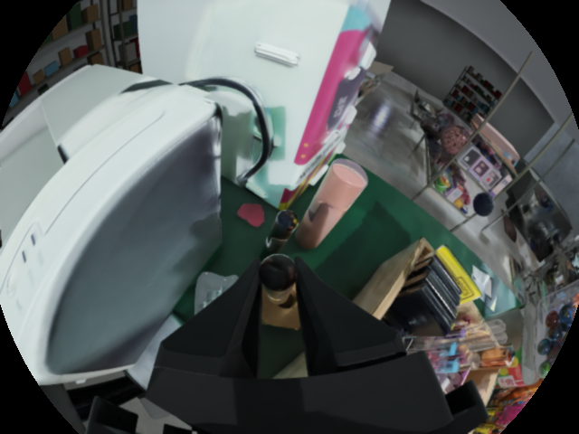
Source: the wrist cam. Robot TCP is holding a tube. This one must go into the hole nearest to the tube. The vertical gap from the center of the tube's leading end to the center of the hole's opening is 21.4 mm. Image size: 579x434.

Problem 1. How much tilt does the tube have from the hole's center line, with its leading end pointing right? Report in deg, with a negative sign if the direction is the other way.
9

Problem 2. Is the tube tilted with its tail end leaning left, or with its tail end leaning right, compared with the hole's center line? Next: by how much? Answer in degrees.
left, 9°

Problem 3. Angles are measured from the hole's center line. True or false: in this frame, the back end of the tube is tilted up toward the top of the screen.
False

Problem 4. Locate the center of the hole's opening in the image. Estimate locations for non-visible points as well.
(286, 297)

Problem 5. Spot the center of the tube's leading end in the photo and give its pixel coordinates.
(278, 294)

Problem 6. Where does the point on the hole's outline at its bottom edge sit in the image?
(286, 308)

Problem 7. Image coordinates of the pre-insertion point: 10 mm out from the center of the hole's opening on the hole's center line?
(287, 296)

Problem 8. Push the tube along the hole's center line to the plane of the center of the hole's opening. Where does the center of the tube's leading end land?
(275, 297)

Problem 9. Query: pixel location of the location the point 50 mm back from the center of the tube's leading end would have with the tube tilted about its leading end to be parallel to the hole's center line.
(288, 283)
